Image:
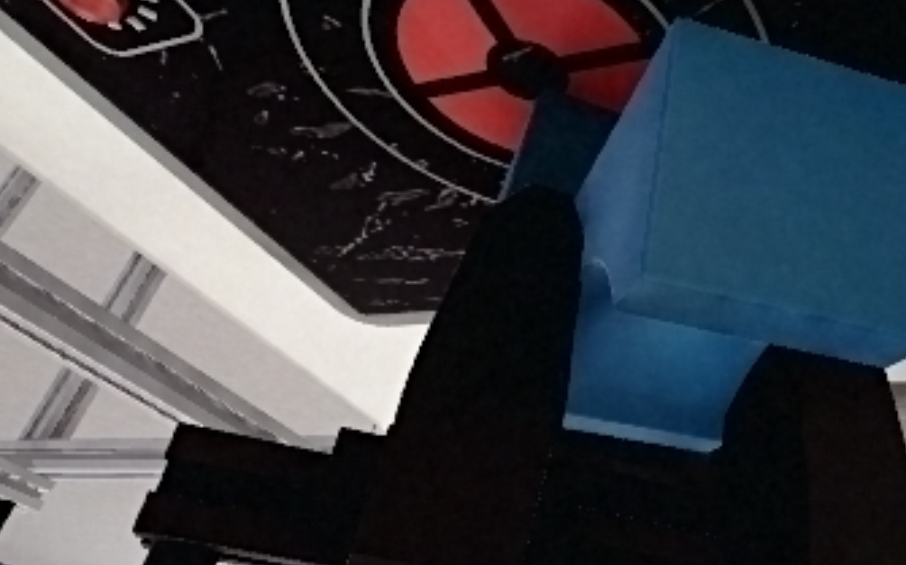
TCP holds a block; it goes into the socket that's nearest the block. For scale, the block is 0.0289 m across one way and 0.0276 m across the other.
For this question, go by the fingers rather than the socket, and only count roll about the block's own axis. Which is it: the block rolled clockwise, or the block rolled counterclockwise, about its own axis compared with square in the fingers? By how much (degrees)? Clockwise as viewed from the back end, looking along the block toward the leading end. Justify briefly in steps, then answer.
Across its leading end, its midline runs from (533, 328) to (715, 364)
Square in the fingers, that would run from (534, 322) to (715, 369)
So it's rolled about 3° counterclockwise
Final answer: 3 degrees counterclockwise

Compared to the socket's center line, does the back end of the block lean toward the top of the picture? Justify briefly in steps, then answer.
Leading end at (627, 346)
50 mm back along its center line: (756, 222)
If it were straight, that would be at (766, 163)
The difference has a component of 58.4 px toward the bottom of the picture
At about 7.72 px/mm, that's 58.4 / 7.72 = 7.6 mm
Its back end leans asin(7.6 / 50) = 9° that way, so its leading end points toward the top of the picture
Final answer: No

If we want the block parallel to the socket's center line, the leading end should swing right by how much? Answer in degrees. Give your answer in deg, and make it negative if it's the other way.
-1

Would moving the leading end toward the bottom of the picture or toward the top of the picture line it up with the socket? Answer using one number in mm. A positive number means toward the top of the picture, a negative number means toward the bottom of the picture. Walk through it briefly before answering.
Leading end at (627, 346), socket at (619, 356)
Gap along the axis ≈ 7.4 mm
Pushed straight in, it lands at (612, 365)
Its miss has a component of 10.5 px toward the bottom of the picture
Scale that way ≈ 5.83 px/mm
Offset = 10.5 / 5.83 = 1.8 mm
Final answer: +1.8

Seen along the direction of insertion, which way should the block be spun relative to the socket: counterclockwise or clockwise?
It should be spun clockwise.

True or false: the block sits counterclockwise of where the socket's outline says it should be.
True.
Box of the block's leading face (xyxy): [516, 243, 723, 454]
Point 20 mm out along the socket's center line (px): (661, 300)
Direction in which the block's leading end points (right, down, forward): [-0.33, 0.38, 0.86]
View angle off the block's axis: 22 degrees
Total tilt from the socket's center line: 9 degrees
